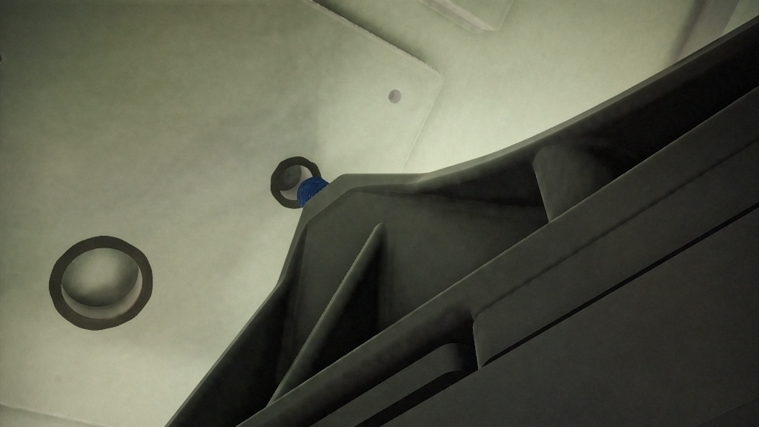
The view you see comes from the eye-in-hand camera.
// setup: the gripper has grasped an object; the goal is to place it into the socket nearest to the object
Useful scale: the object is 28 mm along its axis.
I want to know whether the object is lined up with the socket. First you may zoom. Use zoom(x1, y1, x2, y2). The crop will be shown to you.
zoom(260, 130, 360, 230)
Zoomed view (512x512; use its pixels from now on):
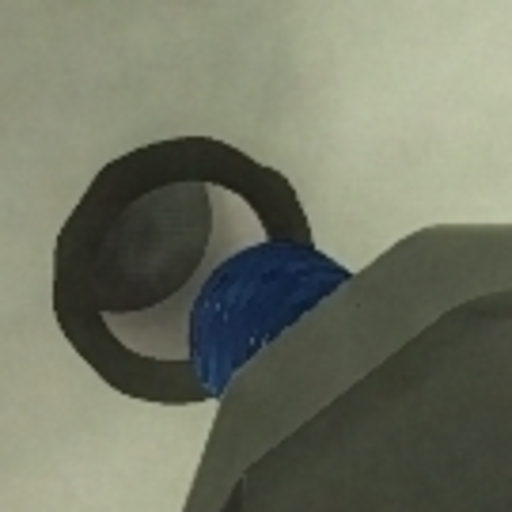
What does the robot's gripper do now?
Shift the object 2.3 mm left and 1.4 mm up in the image. Then guide it straight in.
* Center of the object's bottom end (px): (270, 325)
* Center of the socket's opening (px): (186, 273)
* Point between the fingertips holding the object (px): (467, 399)
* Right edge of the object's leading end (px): (357, 316)
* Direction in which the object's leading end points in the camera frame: [-0.39, -0.27, 0.88]
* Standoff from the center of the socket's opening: 5.2 mm
